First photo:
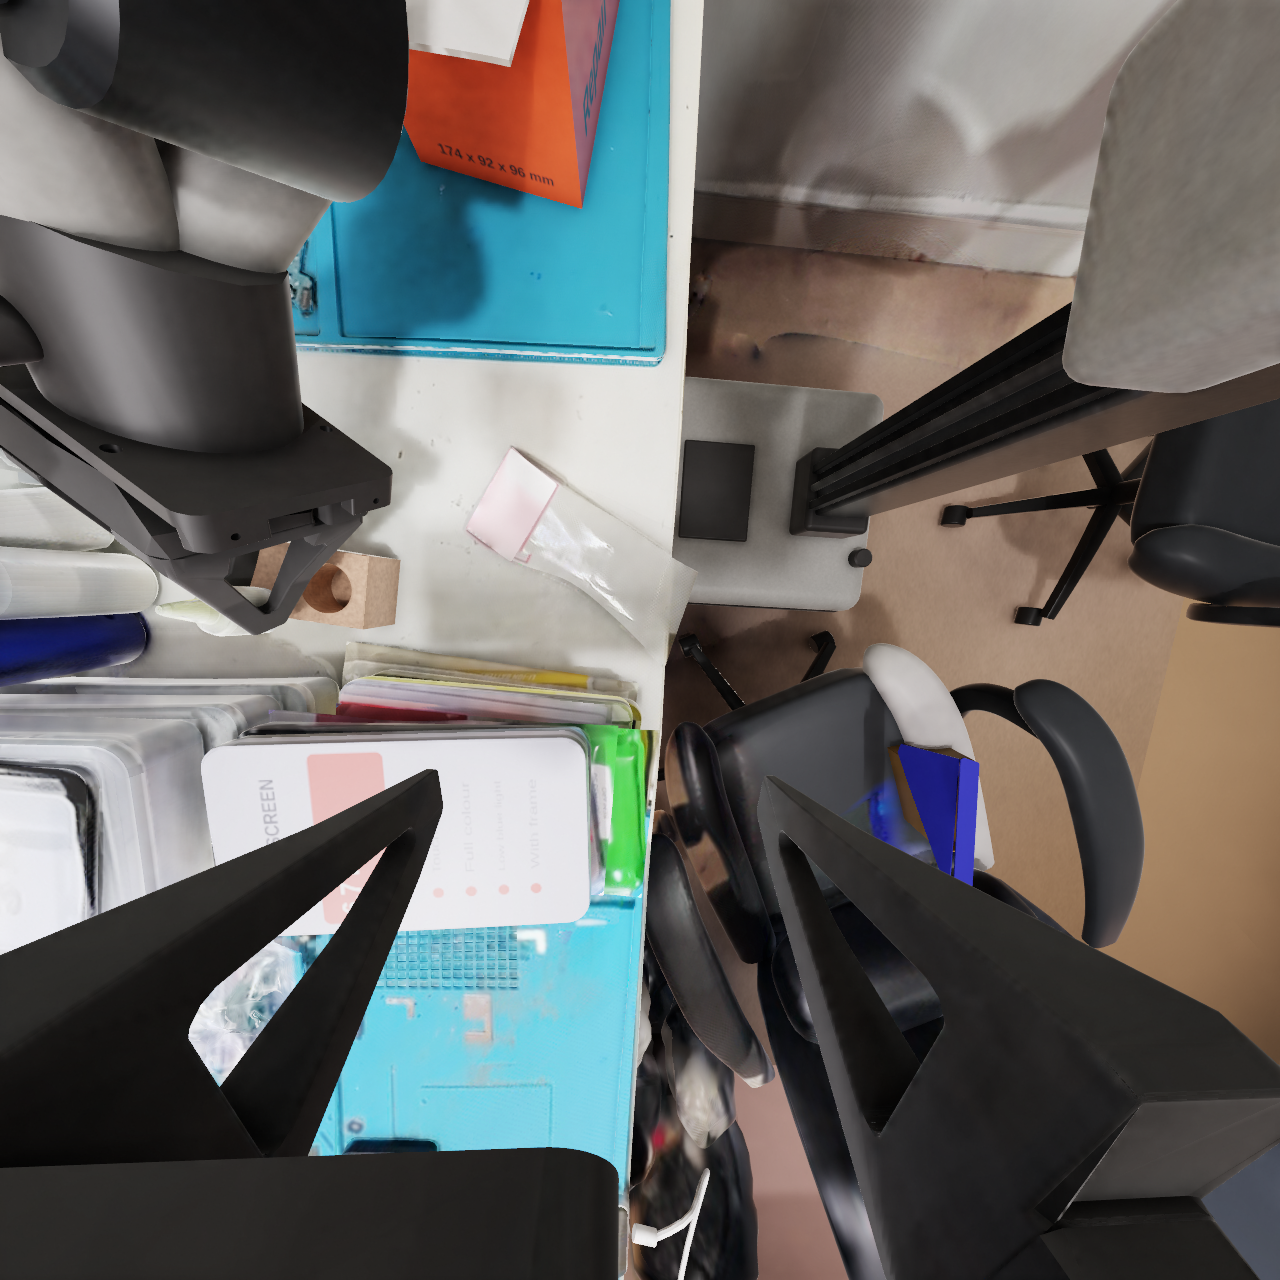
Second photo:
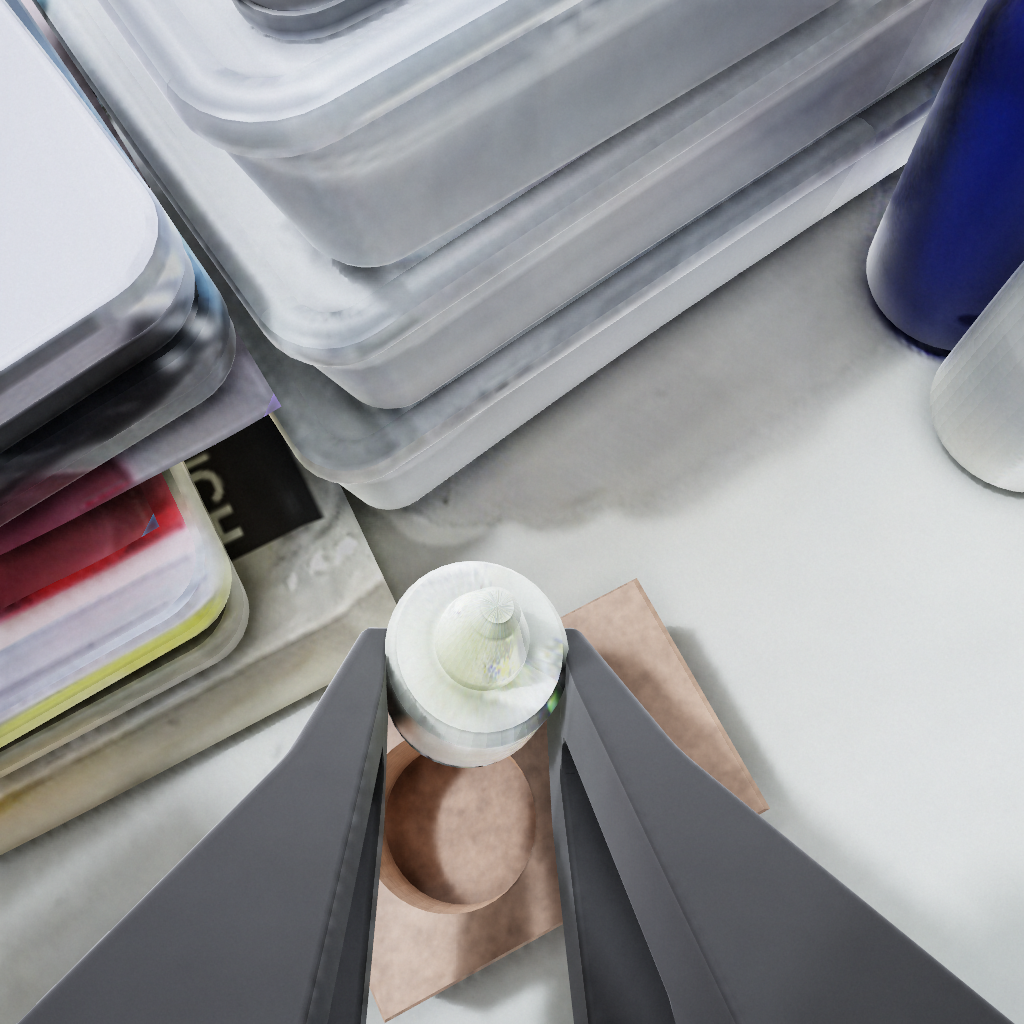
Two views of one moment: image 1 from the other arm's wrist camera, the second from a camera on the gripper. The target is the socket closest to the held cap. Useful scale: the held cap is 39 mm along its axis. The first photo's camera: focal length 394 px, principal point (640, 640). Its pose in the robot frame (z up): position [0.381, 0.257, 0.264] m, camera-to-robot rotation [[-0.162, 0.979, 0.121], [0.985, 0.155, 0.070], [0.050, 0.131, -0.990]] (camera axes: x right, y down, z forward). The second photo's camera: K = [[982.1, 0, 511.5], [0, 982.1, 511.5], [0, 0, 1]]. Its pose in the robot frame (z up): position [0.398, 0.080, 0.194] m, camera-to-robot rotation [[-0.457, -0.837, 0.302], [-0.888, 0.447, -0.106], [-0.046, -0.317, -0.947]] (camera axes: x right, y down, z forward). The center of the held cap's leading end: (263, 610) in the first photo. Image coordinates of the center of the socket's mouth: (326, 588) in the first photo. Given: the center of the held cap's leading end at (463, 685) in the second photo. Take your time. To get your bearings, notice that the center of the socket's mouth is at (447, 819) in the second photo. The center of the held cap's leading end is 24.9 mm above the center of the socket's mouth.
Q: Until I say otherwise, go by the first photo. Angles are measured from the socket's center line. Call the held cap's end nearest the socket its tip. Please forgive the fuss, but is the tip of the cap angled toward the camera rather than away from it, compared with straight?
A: Yes
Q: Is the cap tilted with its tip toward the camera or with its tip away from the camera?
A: It's tilted 10° with its tip toward the camera.
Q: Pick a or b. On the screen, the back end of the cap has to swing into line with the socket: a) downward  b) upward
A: a
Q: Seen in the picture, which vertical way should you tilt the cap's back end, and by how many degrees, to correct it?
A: Down, 2°
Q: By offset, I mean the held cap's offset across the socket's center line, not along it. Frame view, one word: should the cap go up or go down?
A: up
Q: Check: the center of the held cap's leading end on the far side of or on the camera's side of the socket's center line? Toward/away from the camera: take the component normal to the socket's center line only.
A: far side
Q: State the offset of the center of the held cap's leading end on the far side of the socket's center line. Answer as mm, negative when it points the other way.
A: 14.3
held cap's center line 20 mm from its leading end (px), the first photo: (216, 611)
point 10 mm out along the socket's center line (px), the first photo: (312, 588)
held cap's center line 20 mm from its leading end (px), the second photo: (475, 648)
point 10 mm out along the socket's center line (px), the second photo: (439, 817)
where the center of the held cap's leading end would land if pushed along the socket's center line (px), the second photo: (478, 708)
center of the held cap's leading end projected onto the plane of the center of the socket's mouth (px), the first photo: (302, 607)
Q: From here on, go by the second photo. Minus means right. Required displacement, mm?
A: 4.7 mm
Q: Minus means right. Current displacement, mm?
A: -4.7 mm
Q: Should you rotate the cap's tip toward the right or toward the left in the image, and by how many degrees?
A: Toward the right, 9°
